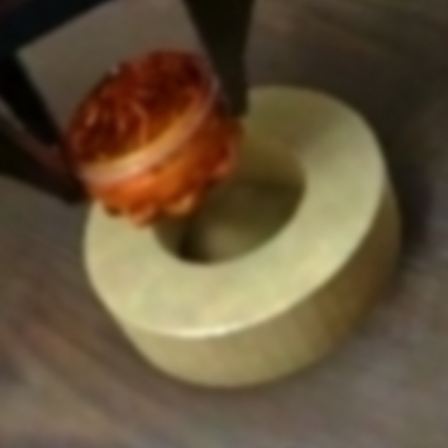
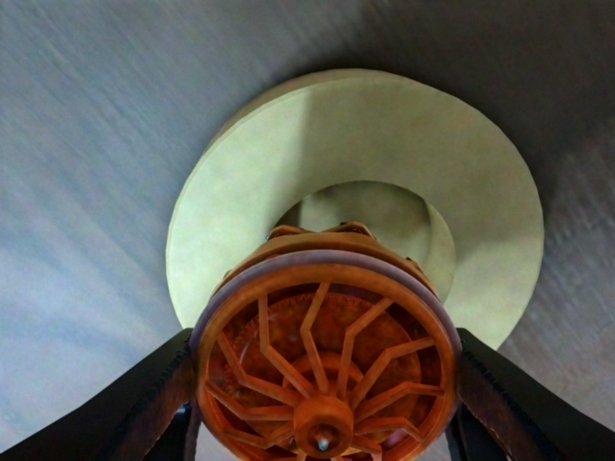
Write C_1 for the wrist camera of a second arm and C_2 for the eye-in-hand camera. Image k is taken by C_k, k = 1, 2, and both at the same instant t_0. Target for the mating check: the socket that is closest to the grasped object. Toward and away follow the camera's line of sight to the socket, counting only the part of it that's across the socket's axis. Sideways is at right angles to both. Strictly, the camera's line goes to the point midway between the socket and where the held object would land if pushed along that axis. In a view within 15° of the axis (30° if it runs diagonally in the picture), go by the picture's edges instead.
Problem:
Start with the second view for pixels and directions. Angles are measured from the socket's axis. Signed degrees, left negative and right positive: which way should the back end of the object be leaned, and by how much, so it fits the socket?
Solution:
+5°
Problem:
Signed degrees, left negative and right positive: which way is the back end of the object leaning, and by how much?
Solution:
-5°
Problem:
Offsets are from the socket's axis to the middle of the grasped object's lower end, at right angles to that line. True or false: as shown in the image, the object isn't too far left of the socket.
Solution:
False
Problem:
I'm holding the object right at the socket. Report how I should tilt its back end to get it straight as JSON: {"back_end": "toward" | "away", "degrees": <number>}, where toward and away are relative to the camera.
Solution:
{"back_end": "away", "degrees": 5}
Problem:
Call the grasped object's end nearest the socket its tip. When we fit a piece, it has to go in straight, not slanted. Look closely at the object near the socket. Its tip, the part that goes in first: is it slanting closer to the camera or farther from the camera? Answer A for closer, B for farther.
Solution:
B
